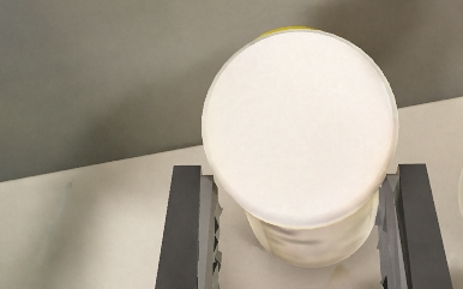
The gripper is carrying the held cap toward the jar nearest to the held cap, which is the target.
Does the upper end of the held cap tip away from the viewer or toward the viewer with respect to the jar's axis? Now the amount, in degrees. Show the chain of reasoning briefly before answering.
Bottom at [301, 135]
10 mm back along its center line: [299, 125]
If it were straight, that would be at [298, 111]
The difference has a component of 13.2 px toward the viewer
At about 5.71 px/mm, that's 13.2 / 5.71 = 2.3 mm
Its upper end leans asin(2.3 / 10) = 13° that way, so its bottom points away from the viewer
Answer: Toward, 13 deg
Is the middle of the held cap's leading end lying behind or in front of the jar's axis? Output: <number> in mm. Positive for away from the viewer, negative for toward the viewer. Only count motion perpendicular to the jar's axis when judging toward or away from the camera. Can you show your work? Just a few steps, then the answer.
Bottom at [301, 135], jar at [294, 85]
Gap along the axis ≈ 7.9 mm
Pushed straight on, it lands at [304, 152]
Its miss has a component of 68.4 px toward the viewer
Scale that way ≈ 4.94 px/mm
Offset = 68.4 / 4.94 = 13.8 mm
Answer: -13.8
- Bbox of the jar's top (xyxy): [227, 26, 362, 148]
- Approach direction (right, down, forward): [0.08, 0.49, 0.87]
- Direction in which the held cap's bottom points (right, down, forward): [0.05, 0.27, 0.96]
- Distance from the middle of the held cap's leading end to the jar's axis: 13.8 mm
